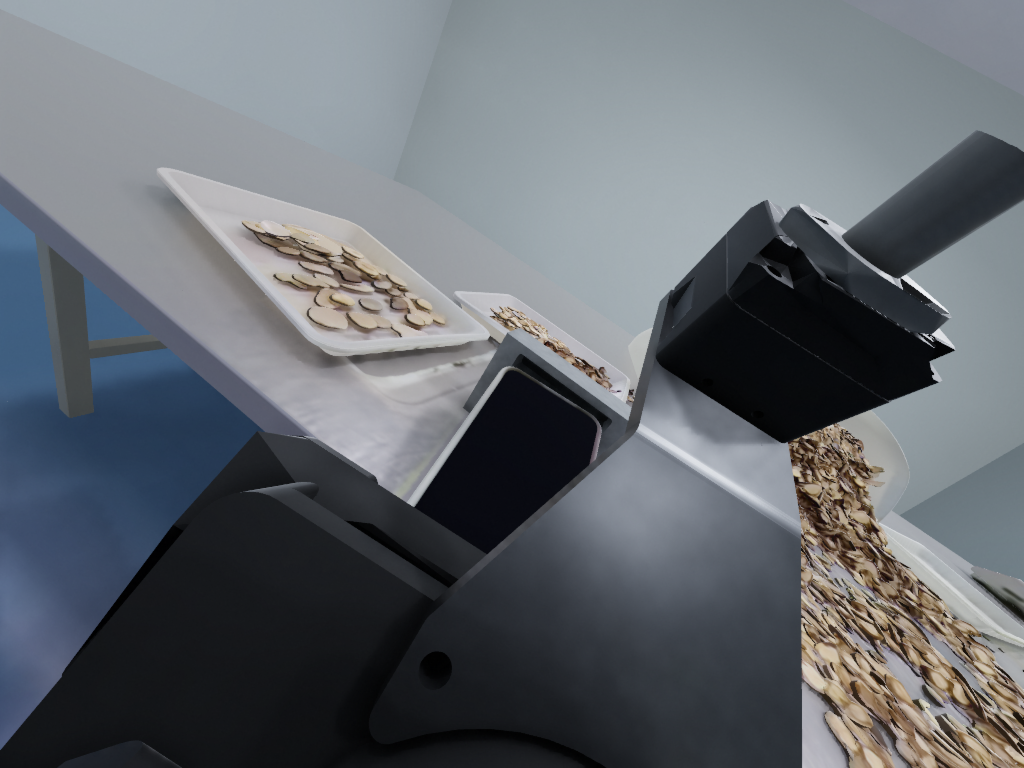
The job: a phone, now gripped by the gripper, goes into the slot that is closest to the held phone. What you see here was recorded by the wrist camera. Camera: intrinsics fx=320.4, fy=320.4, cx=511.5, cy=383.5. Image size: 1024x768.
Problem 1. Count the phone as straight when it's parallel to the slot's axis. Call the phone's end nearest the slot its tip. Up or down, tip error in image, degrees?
Up 19°
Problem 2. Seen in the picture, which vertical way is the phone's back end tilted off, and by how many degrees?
Down, 19°
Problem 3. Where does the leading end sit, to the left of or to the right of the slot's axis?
left
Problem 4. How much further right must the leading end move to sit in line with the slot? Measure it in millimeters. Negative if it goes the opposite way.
+2.8
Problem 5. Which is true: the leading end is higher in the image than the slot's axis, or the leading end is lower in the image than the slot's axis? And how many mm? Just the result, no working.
1.5 mm higher
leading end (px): [552, 395]
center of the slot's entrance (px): [559, 393]
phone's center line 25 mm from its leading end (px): [542, 418]
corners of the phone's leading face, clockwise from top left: [514, 364], [598, 416], [589, 425], [508, 374]
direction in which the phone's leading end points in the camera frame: [0.35, -0.57, 0.74]
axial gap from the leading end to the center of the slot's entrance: 10.8 mm
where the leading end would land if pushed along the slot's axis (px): [556, 391]
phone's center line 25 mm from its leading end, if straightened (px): [543, 407]
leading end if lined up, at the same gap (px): [556, 398]
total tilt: 19 degrees
